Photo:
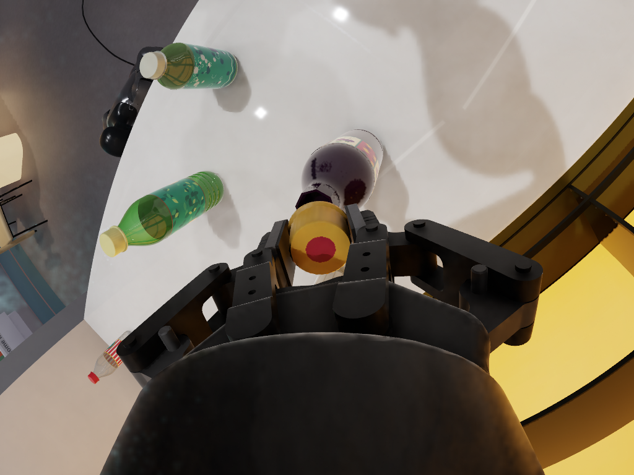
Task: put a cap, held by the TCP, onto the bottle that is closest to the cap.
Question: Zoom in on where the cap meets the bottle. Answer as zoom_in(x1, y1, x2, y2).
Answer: zoom_in(260, 150, 400, 290)
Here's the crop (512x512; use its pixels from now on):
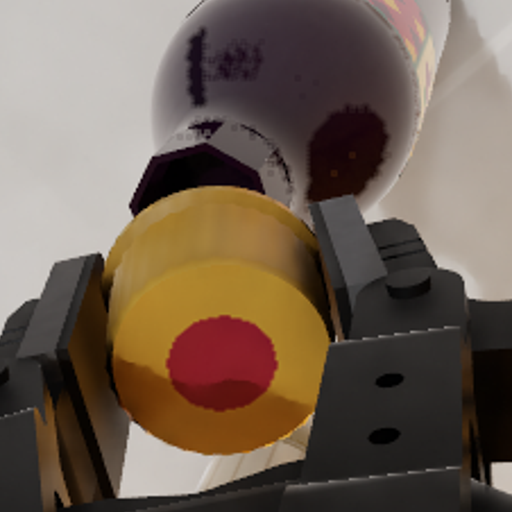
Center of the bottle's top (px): [201, 216]
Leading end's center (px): [216, 293]
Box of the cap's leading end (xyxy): [101, 186, 330, 391]
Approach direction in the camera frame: [0.26, -0.41, 0.87]
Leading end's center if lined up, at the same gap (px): [139, 291]
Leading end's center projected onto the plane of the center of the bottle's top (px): [266, 216]
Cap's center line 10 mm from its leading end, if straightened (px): [197, 322]

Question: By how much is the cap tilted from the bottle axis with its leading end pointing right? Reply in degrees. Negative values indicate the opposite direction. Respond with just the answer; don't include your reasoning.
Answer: -17

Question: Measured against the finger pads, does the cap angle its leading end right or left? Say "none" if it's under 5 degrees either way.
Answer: none

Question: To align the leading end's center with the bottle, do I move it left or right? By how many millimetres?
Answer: 11 mm left
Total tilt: 17 degrees
